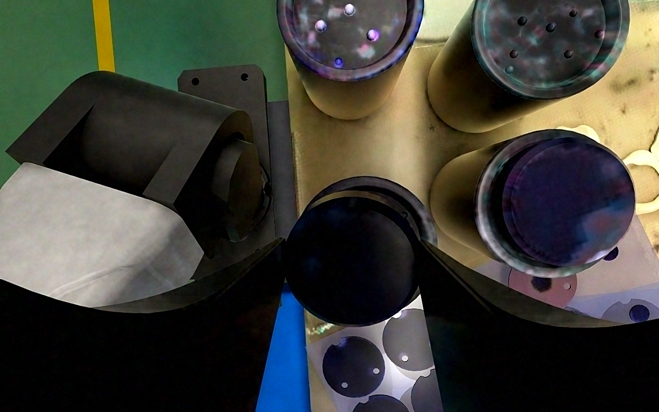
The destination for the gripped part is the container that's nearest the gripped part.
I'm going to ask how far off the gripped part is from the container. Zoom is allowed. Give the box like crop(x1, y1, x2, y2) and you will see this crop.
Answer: crop(250, 140, 500, 390)
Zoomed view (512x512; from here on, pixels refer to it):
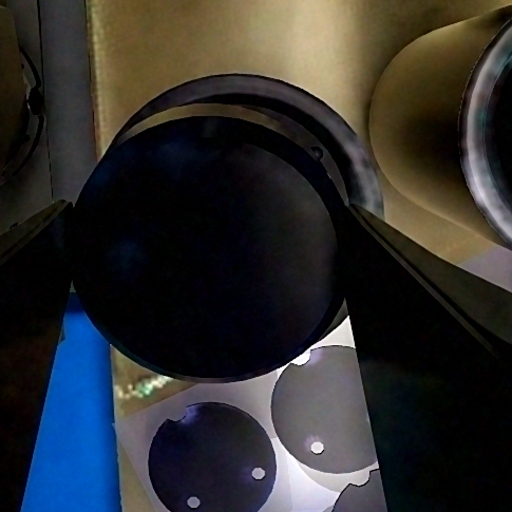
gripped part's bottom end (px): (208, 231)
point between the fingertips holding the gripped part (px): (201, 215)
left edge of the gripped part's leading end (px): (80, 229)
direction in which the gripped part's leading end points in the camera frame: [0.07, -0.22, 0.97]
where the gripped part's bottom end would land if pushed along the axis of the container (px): (208, 221)
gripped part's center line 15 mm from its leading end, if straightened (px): (209, 244)

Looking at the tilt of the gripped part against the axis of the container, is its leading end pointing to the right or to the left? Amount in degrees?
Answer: right, 1°

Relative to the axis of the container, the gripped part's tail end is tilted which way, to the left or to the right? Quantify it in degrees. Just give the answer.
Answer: left, 1°

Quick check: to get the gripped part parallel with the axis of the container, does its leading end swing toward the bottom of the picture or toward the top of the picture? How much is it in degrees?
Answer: down, 10°

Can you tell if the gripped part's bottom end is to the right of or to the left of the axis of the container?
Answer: left

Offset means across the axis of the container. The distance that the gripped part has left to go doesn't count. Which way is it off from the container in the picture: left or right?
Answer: Left
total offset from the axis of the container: 0.0065 m
